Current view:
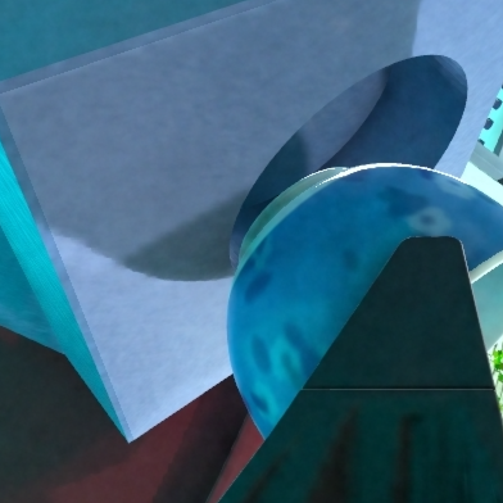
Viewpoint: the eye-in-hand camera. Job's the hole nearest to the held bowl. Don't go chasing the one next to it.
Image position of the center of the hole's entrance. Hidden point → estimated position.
(358, 179)
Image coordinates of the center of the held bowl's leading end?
(304, 224)
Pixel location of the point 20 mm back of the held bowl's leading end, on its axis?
(353, 279)
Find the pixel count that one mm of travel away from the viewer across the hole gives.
1.5
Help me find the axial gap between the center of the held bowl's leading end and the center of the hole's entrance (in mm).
3 mm
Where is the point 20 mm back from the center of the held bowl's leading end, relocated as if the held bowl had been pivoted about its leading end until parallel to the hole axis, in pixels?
(354, 280)
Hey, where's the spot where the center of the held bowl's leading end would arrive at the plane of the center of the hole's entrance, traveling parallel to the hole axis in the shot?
(297, 217)
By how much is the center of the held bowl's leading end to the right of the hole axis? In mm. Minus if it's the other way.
-19
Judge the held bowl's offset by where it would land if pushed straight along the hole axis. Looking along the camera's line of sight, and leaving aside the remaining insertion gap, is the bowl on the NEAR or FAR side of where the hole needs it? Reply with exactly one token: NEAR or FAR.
NEAR
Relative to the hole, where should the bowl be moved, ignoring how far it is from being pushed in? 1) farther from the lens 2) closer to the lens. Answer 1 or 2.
1
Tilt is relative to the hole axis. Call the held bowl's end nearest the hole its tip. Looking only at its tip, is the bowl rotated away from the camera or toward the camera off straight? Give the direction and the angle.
Away from the camera, 3°
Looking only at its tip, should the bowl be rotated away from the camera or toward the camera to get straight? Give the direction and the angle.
Toward the camera, 3°
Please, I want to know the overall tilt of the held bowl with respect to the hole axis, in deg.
4 degrees
